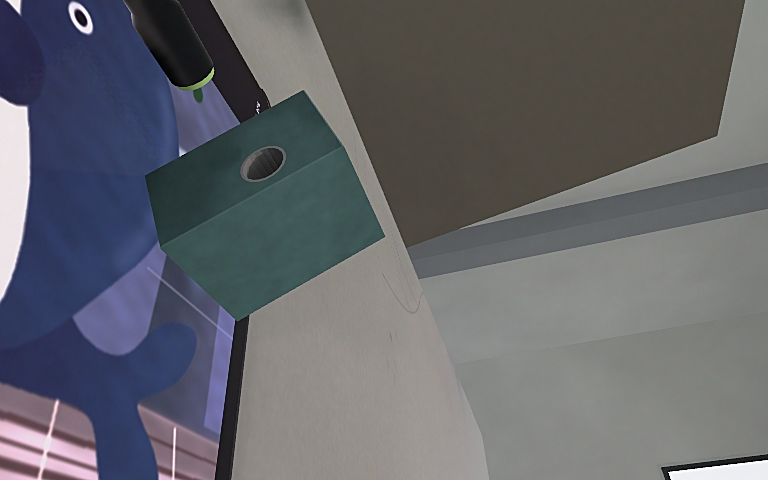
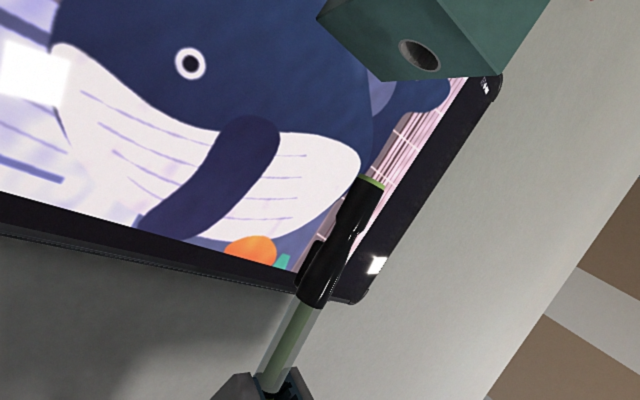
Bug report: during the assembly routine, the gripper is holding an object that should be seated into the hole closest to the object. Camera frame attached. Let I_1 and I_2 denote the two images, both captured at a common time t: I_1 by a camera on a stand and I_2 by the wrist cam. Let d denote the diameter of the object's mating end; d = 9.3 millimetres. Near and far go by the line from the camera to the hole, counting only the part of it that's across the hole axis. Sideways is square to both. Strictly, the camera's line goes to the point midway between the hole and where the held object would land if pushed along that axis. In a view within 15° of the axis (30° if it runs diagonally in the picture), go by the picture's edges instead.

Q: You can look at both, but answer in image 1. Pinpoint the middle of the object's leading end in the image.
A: (195, 76)
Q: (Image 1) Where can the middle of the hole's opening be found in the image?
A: (263, 163)
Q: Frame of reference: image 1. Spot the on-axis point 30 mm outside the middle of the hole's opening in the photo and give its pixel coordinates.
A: (203, 70)
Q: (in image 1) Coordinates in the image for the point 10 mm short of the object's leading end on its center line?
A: (169, 34)
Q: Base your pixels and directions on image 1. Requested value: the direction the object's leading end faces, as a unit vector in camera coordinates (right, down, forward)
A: [0.19, 0.54, 0.82]
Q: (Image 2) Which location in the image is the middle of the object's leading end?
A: (372, 179)
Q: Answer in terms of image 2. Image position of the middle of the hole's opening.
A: (419, 56)
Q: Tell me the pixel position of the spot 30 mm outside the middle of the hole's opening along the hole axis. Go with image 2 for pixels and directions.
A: (358, 147)
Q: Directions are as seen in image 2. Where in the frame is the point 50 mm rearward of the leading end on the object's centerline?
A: (294, 328)
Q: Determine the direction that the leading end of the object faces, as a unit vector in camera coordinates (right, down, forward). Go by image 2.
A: [0.46, -0.89, -0.03]
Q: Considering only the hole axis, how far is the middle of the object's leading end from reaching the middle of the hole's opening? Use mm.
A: 34.6 mm
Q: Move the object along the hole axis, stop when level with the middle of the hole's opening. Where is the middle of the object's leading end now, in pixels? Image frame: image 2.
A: (438, 80)
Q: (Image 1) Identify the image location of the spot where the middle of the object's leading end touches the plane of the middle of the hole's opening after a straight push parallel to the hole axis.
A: (269, 188)
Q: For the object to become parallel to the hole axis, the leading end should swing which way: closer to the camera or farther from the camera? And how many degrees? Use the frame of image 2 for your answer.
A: farther, 1°
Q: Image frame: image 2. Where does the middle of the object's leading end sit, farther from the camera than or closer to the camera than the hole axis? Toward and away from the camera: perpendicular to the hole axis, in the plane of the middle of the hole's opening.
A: farther
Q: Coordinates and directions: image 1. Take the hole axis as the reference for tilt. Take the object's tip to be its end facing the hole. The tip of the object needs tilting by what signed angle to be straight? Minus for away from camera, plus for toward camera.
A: +6°
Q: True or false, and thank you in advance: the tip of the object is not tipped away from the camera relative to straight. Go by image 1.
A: False
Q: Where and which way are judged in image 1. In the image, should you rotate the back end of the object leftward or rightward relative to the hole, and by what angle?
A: Leftward, 2°
